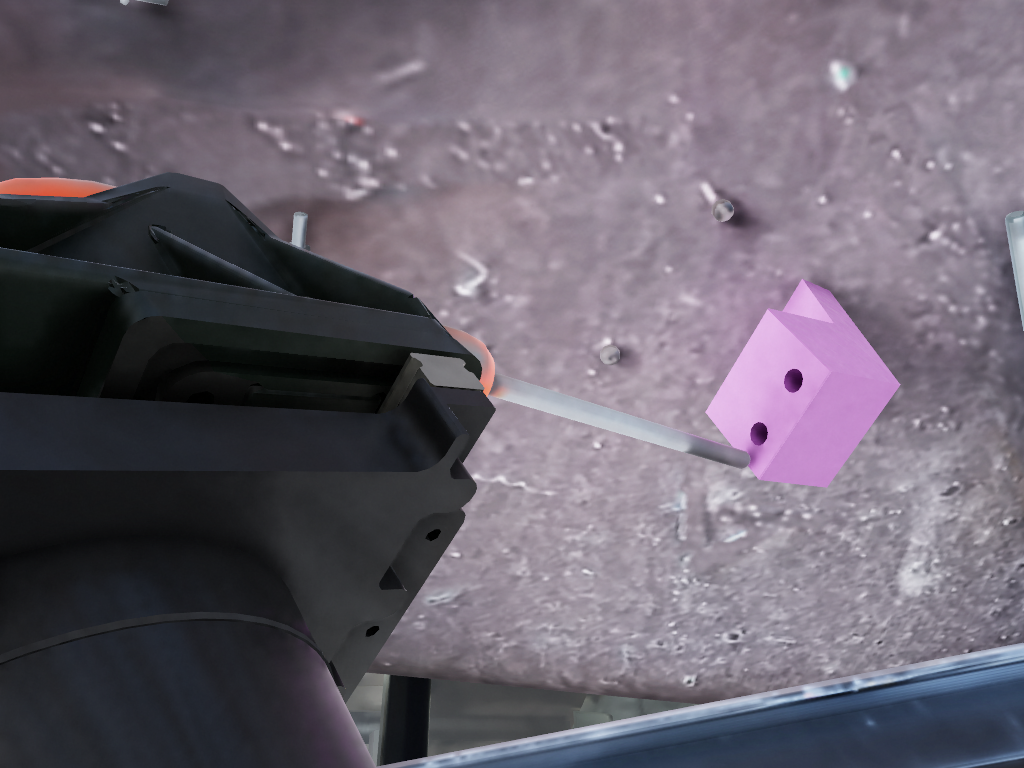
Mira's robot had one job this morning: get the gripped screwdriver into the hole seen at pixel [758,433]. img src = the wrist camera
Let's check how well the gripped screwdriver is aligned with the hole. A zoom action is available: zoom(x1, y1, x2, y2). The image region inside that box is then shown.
zoom(630, 370, 780, 520)
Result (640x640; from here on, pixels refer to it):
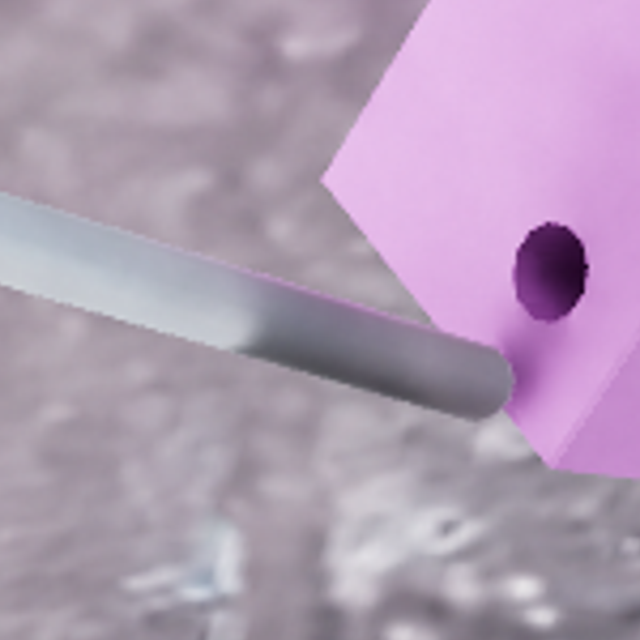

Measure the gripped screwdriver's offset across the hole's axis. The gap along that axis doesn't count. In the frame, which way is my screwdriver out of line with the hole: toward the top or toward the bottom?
bottom

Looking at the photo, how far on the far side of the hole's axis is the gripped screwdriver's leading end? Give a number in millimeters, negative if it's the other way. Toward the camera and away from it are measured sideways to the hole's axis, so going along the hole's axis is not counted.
3.5

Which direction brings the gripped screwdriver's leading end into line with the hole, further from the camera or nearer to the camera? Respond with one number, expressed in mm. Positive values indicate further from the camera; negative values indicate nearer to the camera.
-3.5

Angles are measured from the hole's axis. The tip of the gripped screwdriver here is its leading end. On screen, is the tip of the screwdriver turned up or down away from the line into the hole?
down

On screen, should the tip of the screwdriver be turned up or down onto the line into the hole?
up

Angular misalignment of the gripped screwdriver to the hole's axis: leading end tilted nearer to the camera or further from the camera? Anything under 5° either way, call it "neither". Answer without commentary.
neither
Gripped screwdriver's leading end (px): (494, 388)
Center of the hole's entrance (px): (550, 272)
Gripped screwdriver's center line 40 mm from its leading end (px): (28, 242)
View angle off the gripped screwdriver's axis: 46°
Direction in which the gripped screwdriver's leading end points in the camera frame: [0.83, 0.26, 0.48]

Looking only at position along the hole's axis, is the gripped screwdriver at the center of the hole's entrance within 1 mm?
Yes
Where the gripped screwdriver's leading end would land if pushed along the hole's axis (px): (496, 388)
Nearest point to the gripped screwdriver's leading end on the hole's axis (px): (547, 271)
